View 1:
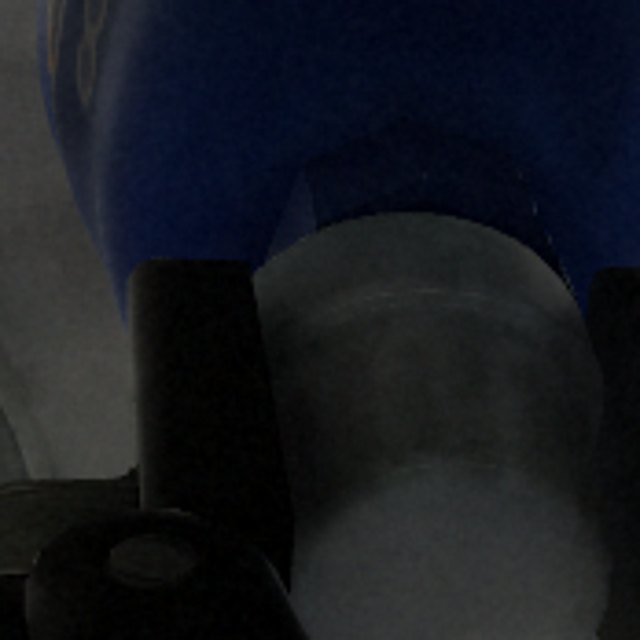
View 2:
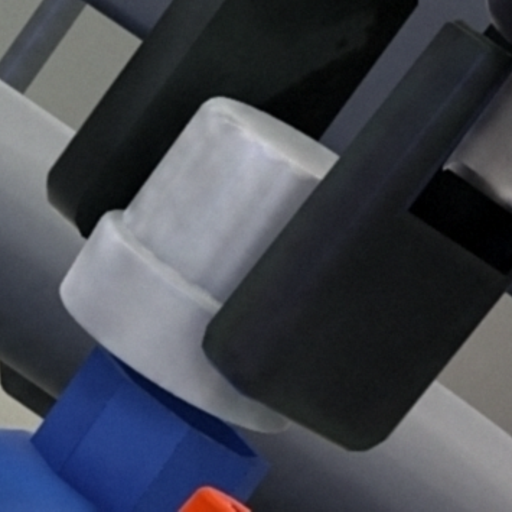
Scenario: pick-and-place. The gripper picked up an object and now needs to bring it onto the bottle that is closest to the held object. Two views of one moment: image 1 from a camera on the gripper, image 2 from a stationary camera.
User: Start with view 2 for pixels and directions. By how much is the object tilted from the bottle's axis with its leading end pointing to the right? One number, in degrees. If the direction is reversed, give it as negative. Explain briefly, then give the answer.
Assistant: Leading end at (171, 359)
20 mm back along its center line: (281, 179)
If it were straight, that would be at (294, 184)
The difference has a component of 13.1 px to the left
At about 10.99 px/mm, that's 13.1 / 10.99 = 1.2 mm
Its tail end leans asin(1.2 / 20) = 3° that way, so its leading end points to the right
Answer: 3

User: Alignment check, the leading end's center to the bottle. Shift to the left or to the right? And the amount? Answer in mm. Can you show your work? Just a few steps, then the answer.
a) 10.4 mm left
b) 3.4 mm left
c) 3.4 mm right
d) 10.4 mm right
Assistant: Leading end at (171, 359), bottle at (184, 404)
Gap along the axis ≈ 2.9 mm
Pushed straight on, it lands at (153, 383)
Its miss has a component of 36.5 px to the left
Scale that way ≈ 10.89 px/mm
Offset = 36.5 / 10.89 = 3.4 mm
Answer: c

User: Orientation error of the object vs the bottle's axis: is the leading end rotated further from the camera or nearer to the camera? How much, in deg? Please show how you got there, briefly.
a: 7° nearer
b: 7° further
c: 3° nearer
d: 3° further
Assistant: If it were straight, the object would be seen about 83° from end-on
It's seen about 76° from end-on
Its tail end leans 83 - 76 = 7° nearer to the camera, so its leading end points further from the camera
Answer: b
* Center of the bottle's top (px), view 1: (426, 315)
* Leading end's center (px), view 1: (397, 371)
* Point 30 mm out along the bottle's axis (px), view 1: (487, 538)
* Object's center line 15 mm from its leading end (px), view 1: (428, 506)
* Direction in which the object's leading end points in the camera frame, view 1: [0.04, -0.45, 0.89]
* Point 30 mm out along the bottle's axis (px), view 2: (368, 142)
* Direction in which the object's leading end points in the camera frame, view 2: [-0.48, 0.86, 0.19]
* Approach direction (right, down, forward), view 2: [-0.56, 0.82, 0.09]
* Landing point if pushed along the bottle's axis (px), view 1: (392, 352)
